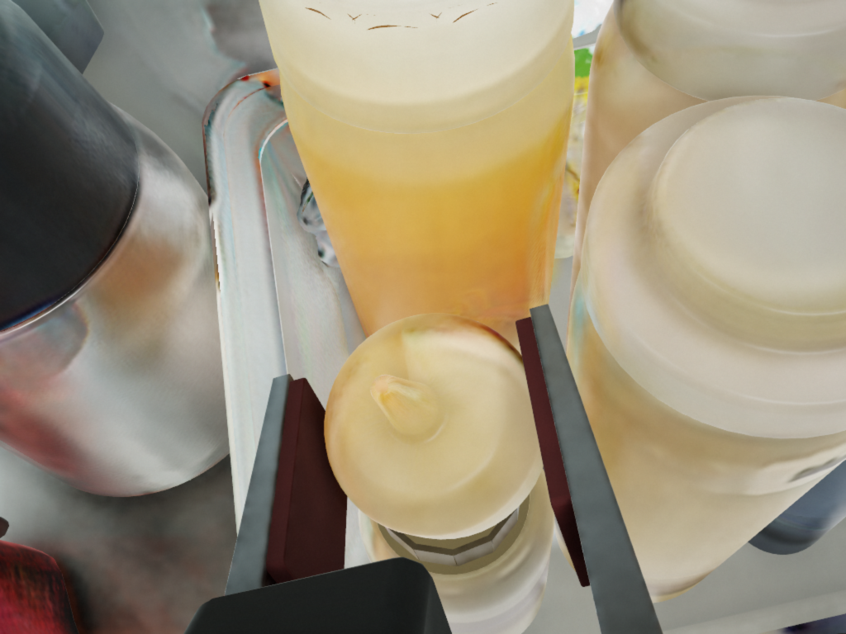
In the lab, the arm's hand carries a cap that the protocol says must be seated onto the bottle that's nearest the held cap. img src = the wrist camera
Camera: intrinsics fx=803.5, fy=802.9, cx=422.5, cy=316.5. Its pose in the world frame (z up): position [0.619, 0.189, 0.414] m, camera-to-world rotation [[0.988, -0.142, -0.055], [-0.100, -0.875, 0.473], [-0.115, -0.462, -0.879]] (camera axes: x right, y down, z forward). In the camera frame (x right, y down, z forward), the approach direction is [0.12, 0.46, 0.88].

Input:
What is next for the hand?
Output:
Tilt the cap's top 11° right and 7° to the far side, pivoting on its leading end. Shift the cap 2.8 mm left and 1.4 mm to the far side. Then push it straight on.

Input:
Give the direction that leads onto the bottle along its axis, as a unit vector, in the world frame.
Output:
[0.00, 0.00, -1.00]

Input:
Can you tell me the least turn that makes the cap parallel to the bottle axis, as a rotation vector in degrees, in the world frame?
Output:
[-9, 10, 0]

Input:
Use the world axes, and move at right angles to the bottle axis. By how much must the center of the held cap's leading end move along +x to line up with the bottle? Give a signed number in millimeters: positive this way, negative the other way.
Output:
-3.0

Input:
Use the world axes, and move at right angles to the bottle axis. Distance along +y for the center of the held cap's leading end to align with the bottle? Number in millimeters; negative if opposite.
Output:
0.9

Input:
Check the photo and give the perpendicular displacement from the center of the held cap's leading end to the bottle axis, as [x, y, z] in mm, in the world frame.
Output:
[-3.0, 0.9, 0.0]
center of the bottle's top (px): [445, 477]
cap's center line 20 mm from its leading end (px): [418, 412]
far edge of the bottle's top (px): [425, 410]

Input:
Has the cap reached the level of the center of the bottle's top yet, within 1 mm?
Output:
no
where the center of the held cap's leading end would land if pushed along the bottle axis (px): [458, 480]
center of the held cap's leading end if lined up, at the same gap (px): [429, 428]
